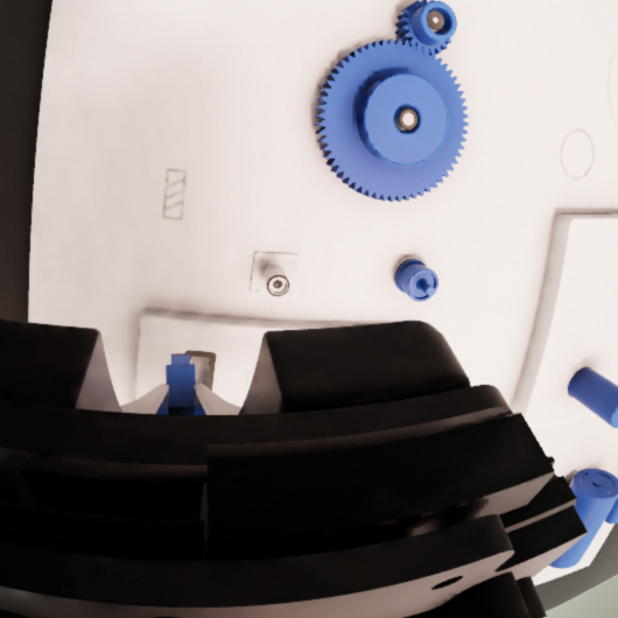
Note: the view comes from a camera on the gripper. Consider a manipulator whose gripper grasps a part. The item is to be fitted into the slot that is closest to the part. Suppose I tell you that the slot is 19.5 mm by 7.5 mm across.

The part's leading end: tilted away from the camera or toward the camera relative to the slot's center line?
toward

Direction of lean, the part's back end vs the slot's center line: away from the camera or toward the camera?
away

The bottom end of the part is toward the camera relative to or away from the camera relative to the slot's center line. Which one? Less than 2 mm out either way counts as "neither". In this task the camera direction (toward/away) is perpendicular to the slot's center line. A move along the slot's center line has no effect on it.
toward

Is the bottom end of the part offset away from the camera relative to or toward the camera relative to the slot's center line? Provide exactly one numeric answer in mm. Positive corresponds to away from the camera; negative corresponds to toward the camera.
-11.4

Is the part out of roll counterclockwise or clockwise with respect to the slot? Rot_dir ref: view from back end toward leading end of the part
counterclockwise

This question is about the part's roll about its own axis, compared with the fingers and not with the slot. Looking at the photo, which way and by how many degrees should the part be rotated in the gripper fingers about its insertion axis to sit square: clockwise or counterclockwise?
clockwise, 3°

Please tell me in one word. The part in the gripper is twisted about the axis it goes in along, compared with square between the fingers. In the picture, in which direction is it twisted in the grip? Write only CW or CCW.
CCW

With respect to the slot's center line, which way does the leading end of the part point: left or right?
left

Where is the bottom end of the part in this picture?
(181, 374)

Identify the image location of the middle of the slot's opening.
(197, 377)

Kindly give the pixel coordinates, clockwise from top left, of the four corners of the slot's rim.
(190, 355), (209, 357), (204, 398), (186, 396)

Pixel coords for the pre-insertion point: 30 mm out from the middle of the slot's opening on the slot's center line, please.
(192, 416)

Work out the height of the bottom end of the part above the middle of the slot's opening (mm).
21.0 mm

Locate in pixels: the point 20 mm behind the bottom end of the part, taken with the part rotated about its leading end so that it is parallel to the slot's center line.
(175, 402)

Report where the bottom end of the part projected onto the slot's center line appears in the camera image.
(194, 403)
